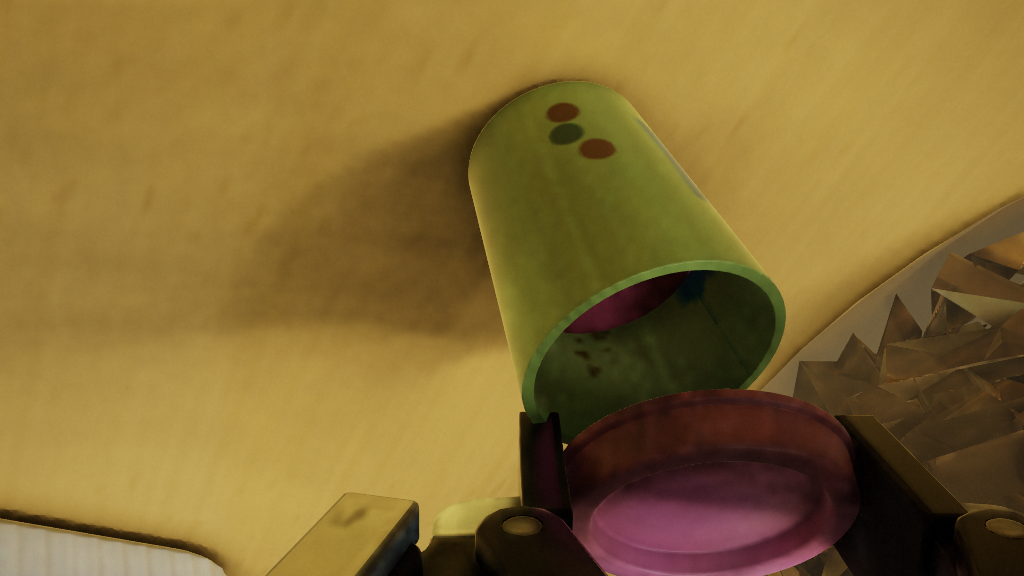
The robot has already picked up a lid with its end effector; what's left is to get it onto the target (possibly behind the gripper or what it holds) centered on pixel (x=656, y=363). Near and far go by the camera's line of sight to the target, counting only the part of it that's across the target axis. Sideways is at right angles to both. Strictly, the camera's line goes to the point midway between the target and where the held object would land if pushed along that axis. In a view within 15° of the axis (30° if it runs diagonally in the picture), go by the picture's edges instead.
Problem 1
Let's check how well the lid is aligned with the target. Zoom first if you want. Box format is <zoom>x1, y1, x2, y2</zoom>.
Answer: <zoom>410, 10, 940, 540</zoom>
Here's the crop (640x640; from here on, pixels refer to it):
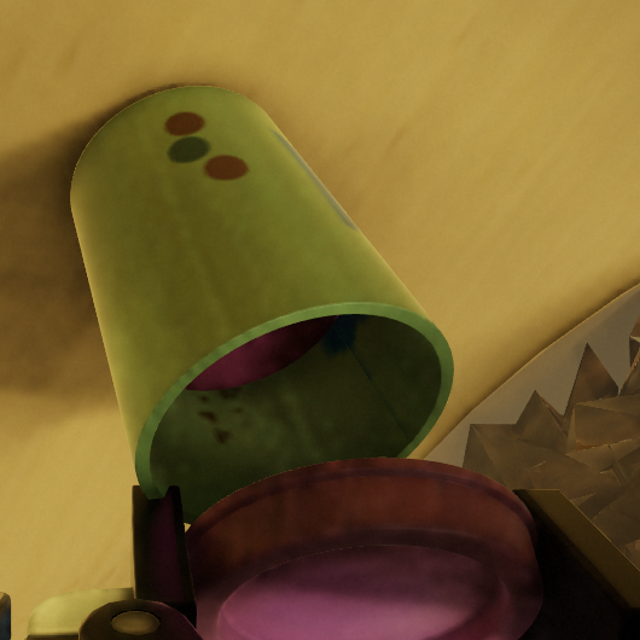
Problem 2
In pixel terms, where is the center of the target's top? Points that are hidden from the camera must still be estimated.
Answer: [297, 427]
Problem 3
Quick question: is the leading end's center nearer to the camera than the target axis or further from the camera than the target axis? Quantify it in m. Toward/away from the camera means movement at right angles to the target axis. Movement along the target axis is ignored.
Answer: Further, 0.0174 m
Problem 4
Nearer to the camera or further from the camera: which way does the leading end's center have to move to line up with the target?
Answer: Nearer
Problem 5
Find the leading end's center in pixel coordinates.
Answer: [351, 559]
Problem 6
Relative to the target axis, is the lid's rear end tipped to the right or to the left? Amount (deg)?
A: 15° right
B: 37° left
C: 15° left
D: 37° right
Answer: C
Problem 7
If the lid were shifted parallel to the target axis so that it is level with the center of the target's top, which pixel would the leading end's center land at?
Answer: [319, 493]
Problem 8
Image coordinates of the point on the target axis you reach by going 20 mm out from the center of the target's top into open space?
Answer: [357, 550]
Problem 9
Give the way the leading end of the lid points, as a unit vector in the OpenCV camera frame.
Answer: [-0.01, -0.75, 0.66]
